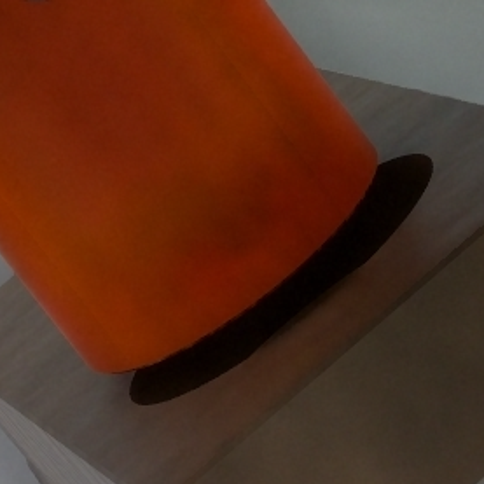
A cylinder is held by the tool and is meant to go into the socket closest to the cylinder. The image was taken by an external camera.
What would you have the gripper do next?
Tilt the cylinder's back end 4° away from the camera, pivoting on its leading end. Move the cylinder 3.0 mm right and 14.2 mm toward the camera. Then slide it straight in.
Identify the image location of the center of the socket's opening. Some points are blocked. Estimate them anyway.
(280, 277)
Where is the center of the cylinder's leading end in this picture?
(232, 258)
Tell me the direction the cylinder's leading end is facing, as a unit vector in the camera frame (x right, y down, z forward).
[0.57, 0.76, 0.31]
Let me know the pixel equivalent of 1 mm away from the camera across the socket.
1.9
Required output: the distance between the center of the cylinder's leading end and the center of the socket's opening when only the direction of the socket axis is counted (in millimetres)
2.6 mm
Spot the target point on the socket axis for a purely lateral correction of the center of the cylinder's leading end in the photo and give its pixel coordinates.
(267, 262)
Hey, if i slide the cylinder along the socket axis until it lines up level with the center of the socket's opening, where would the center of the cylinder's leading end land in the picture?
(245, 273)
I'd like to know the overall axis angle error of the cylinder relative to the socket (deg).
4°
